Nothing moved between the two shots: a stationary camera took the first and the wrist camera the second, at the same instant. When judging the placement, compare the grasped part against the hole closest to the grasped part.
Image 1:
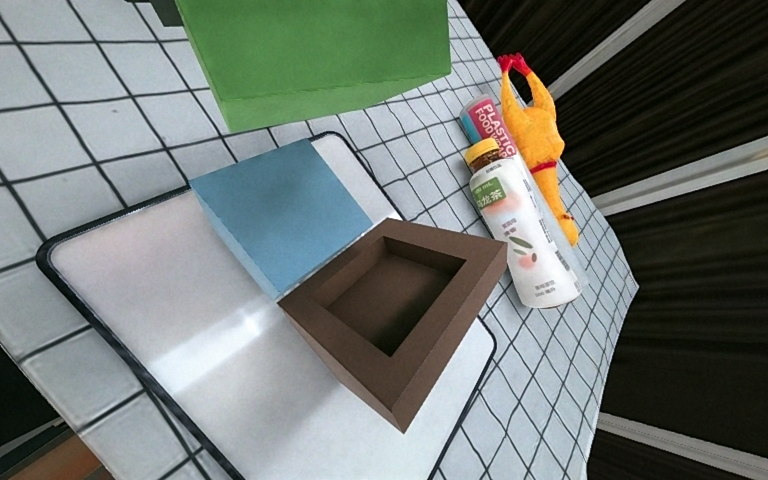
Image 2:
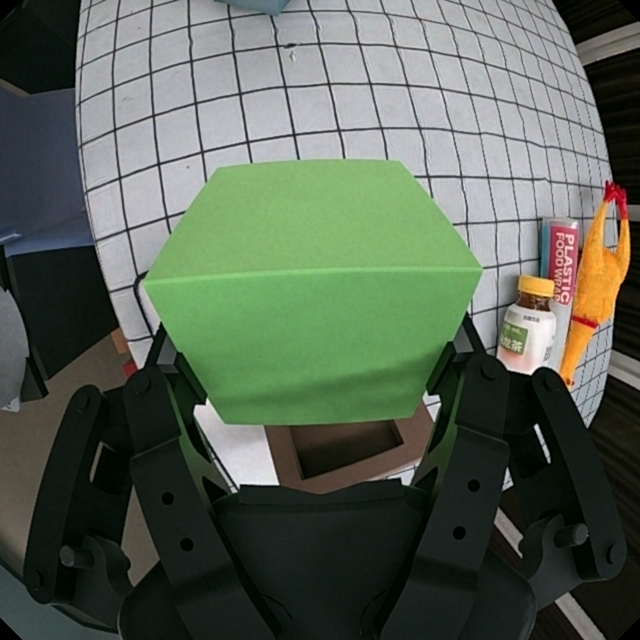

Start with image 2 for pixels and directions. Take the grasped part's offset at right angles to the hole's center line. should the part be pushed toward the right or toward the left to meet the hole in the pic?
toward the right

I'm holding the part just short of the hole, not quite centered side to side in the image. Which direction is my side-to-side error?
Leftward.

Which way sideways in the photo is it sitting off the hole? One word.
left

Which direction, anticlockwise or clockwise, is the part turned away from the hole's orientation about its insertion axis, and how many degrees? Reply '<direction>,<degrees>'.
clockwise,15

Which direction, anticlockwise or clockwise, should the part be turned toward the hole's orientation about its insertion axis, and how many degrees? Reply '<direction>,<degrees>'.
anticlockwise,15

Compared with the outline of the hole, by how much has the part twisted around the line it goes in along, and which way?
Clockwise, 15°.

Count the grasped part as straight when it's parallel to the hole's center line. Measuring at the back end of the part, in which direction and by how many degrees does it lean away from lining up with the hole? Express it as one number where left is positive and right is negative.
-7°

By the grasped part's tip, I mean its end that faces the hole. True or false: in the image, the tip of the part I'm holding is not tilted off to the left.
False

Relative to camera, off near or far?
Near

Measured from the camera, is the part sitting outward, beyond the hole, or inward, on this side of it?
Inward

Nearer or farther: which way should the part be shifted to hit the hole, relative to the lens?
Farther

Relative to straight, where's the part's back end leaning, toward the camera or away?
It's leaning away from the camera.

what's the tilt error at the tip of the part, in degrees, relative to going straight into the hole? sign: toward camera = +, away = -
+4°
